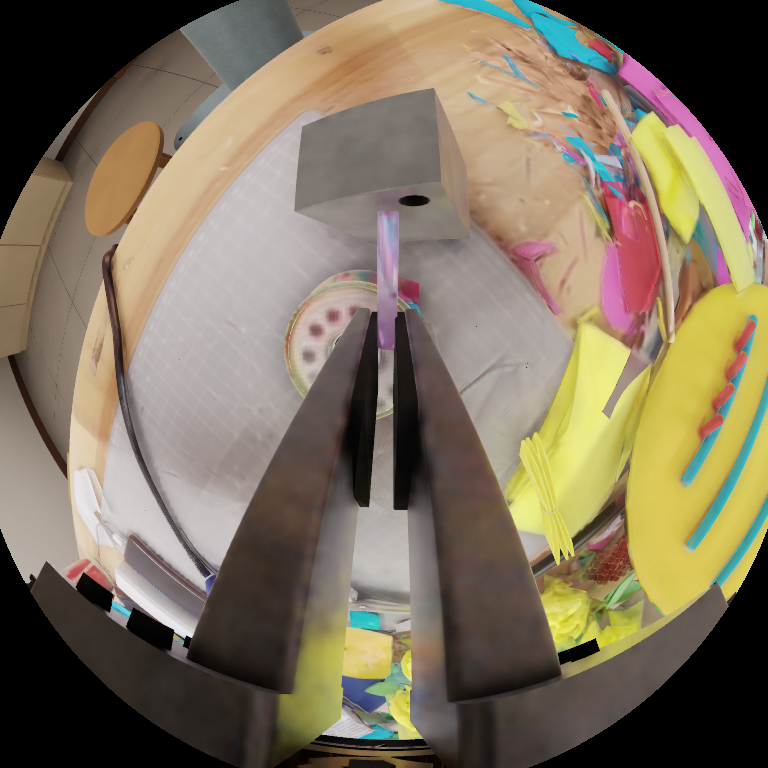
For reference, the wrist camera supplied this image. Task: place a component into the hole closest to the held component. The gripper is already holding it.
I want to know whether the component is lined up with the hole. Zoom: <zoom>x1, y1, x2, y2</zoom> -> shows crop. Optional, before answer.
<zoom>280, 170, 450, 340</zoom>
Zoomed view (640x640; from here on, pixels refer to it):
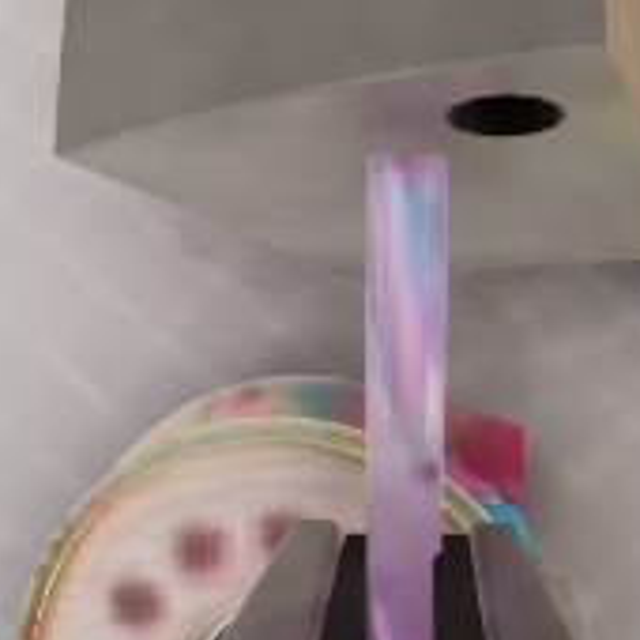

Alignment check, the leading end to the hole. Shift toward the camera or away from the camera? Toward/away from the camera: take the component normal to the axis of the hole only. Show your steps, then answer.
Leading end at (407, 156), hole at (505, 116)
Gap along the axis ≈ 2.6 mm
Pushed straight in, it lands at (407, 125)
Its miss has a component of 9.4 px away from the camera
Scale that way ≈ 4.98 px/mm
Offset = 9.4 / 4.98 = 1.9 mm
Final answer: Toward

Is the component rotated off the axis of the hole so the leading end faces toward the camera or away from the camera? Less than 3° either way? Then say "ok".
Toward
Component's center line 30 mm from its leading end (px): (404, 540)
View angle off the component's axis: 83°
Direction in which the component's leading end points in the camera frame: [0.01, -0.88, -0.47]
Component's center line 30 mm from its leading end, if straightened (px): (407, 552)
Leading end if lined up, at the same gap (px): (505, 147)
